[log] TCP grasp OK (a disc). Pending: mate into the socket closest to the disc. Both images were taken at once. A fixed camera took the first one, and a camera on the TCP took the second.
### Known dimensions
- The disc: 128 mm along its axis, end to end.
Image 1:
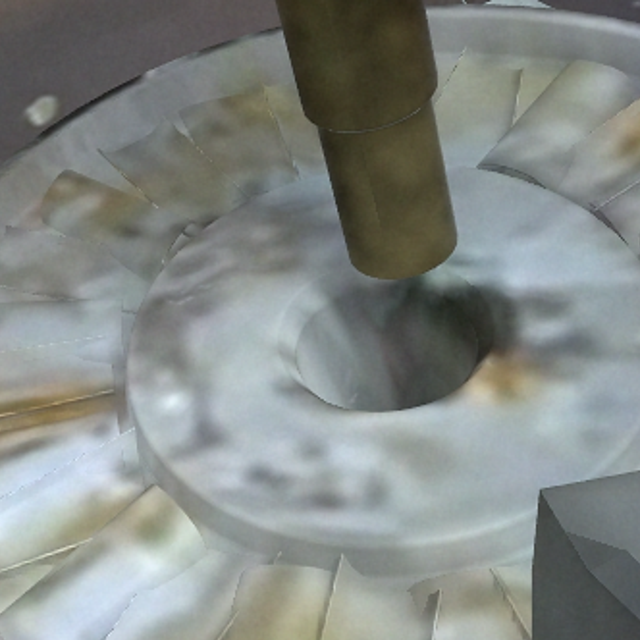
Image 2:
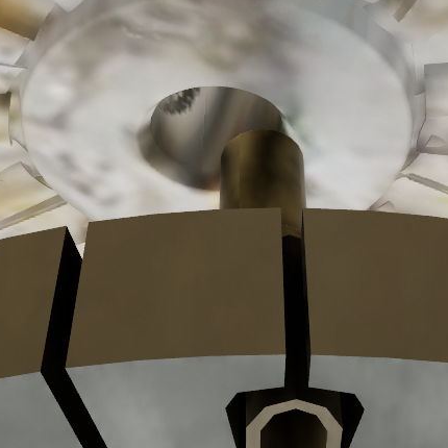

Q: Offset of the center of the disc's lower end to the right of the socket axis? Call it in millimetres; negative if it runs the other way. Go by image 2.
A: 7.5
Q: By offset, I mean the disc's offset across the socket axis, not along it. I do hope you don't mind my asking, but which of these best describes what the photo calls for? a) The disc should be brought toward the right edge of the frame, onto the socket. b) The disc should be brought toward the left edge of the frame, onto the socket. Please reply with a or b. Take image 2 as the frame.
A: b
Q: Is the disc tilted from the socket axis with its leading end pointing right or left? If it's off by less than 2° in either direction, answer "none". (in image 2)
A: none
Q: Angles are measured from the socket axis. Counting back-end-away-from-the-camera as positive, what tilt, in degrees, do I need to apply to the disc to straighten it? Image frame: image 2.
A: 9 degrees
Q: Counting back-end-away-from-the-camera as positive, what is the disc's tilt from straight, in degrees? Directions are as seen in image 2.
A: -9 degrees
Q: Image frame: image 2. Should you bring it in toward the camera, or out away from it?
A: Out away from it
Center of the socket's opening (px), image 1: (383, 331)
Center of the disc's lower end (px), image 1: (403, 247)
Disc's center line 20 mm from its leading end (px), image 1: (372, 108)
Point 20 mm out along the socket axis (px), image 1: (370, 208)
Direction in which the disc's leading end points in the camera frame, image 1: [0.31, 0.76, 0.57]
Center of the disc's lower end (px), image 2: (262, 160)
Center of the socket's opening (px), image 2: (216, 141)
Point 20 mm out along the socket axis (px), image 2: (211, 240)
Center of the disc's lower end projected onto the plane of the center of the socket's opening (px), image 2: (262, 129)
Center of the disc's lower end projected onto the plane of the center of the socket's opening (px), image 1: (406, 285)
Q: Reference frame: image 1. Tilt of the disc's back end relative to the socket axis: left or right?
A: Left
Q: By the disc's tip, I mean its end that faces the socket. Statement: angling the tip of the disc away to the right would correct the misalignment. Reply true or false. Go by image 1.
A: false
